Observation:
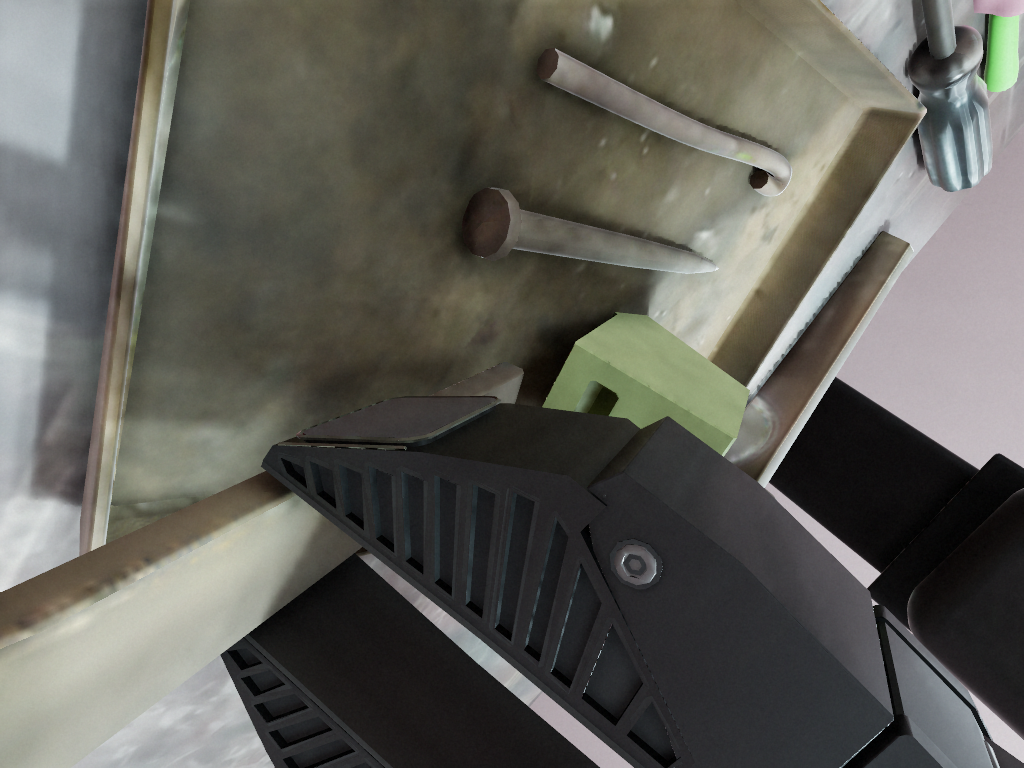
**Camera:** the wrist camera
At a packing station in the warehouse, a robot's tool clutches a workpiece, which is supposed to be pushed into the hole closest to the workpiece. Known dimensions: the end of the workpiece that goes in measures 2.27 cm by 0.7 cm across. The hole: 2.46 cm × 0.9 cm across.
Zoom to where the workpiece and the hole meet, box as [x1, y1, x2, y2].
[390, 230, 710, 550]
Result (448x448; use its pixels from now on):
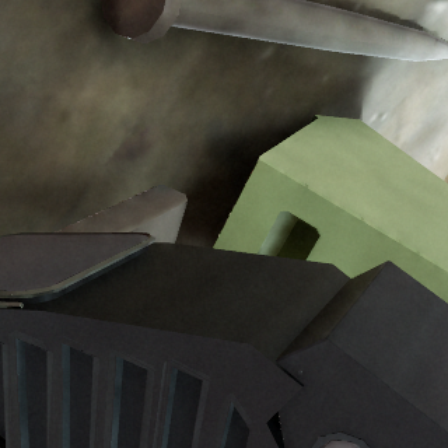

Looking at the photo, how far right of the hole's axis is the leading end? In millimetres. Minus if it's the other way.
-19.6

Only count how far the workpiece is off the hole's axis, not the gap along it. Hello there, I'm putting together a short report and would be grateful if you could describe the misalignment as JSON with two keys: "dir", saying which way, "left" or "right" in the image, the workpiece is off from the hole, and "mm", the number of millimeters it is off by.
{"dir": "left", "mm": 19.6}

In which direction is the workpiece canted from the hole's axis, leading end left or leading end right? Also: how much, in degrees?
0°

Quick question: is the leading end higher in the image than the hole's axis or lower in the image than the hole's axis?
Higher

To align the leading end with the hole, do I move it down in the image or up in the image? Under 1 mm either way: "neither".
Down

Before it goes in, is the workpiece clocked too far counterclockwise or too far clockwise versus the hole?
counterclockwise

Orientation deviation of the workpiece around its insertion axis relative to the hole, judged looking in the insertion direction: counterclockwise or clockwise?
counterclockwise

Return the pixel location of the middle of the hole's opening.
(273, 270)

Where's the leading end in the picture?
(160, 239)

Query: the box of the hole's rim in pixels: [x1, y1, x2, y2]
[228, 207, 322, 329]

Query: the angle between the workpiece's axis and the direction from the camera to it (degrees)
29°

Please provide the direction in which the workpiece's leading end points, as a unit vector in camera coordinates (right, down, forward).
[0.40, -0.23, 0.89]

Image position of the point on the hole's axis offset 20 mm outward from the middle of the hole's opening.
(239, 306)

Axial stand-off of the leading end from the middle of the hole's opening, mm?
11.2 mm

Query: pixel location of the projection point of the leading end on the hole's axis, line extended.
(255, 289)

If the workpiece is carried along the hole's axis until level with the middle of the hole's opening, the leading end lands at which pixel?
(183, 223)
